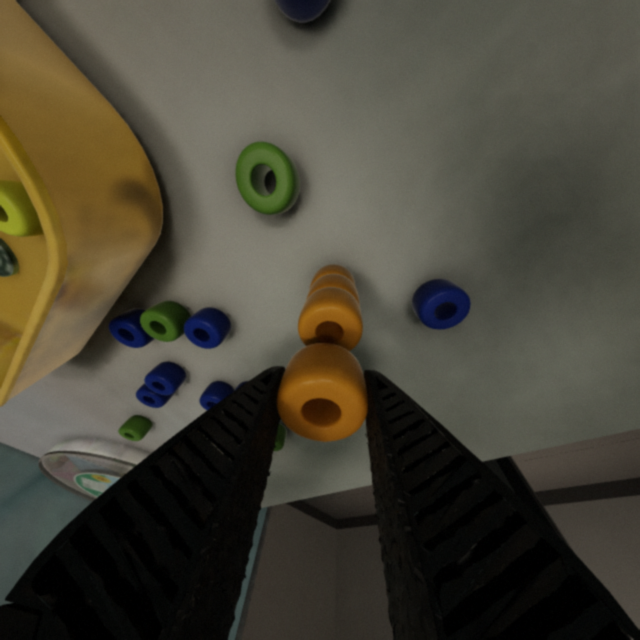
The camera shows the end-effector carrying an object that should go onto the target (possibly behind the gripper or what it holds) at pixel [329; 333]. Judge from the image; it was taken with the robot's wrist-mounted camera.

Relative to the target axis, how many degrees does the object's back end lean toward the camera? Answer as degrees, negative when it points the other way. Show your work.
If it were straight, the object would be seen about 46° from end-on
It's seen about 39° from end-on
Its back end leans 46 - 39 = 7° toward the camera, so its leading end points away from the camera
Answer: 7

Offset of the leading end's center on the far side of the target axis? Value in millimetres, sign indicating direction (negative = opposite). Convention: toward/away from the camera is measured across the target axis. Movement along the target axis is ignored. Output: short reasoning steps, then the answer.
Leading end at (324, 371), target at (329, 333)
Gap along the axis ≈ 12.9 mm
Pushed straight on, it lands at (326, 349)
Its miss has a component of 15.5 px away from the camera
Scale that way ≈ 1.88 px/mm
Offset = 15.5 / 1.88 = 8.2 mm
Answer: 8.2
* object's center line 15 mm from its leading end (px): (322, 402)
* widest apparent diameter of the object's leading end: 71 px
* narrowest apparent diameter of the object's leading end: 56 px
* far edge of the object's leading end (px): (321, 397)
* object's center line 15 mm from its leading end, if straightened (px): (320, 406)
